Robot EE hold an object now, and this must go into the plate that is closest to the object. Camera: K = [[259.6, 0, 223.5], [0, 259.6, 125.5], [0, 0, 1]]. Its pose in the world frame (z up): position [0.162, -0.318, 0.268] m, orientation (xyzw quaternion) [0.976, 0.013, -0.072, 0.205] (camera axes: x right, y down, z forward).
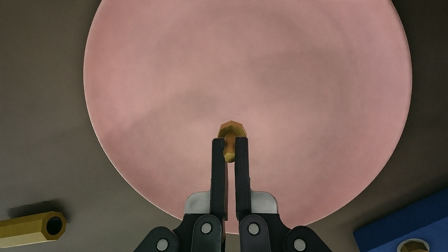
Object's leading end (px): (232, 133)
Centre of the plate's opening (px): (235, 113)
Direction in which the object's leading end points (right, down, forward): [0.07, -0.35, 0.93]
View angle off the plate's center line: 22°
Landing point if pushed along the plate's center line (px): (234, 125)

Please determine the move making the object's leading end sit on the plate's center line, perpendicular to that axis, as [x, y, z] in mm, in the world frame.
[0.4, 8.1, 0.0]

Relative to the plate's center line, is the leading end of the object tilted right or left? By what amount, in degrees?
4° left

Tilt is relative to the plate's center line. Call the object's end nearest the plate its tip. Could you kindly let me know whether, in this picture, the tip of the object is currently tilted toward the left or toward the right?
The tip is tilted toward the left.

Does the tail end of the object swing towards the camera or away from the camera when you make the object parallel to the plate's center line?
Away

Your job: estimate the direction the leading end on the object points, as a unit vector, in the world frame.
[-0.08, -0.05, -1.00]

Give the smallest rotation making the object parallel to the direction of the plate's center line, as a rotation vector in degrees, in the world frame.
[3, -4, 0]

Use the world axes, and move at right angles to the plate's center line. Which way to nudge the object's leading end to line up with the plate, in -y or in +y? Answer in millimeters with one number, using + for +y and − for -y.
8.1

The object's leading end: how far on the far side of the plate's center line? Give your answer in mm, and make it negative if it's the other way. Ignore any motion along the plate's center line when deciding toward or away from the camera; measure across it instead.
8.0
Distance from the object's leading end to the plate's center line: 8.2 mm
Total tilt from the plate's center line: 5°
